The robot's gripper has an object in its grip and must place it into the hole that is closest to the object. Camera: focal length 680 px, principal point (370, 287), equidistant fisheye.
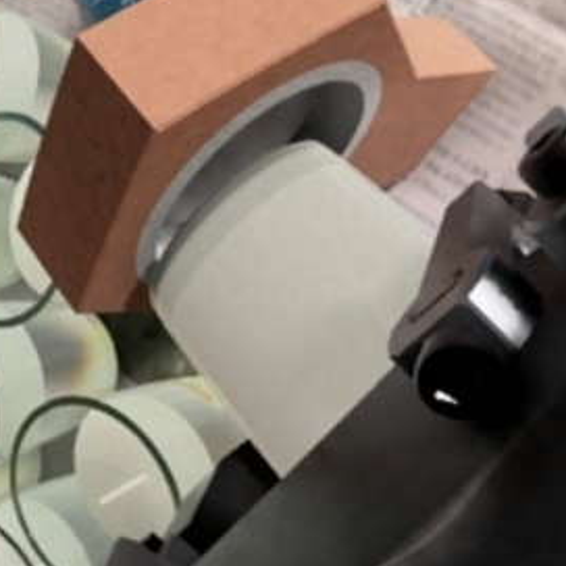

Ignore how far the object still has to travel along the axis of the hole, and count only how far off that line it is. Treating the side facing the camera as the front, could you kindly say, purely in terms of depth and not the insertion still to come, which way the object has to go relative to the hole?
Toward the front
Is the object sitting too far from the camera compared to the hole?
Yes
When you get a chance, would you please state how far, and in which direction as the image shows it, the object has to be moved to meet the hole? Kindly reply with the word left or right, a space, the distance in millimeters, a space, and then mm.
right 11 mm
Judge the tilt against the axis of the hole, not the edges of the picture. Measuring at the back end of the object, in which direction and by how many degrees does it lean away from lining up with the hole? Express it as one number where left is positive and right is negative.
-2°
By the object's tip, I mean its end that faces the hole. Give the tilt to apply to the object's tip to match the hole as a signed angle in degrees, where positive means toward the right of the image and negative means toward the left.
+2°
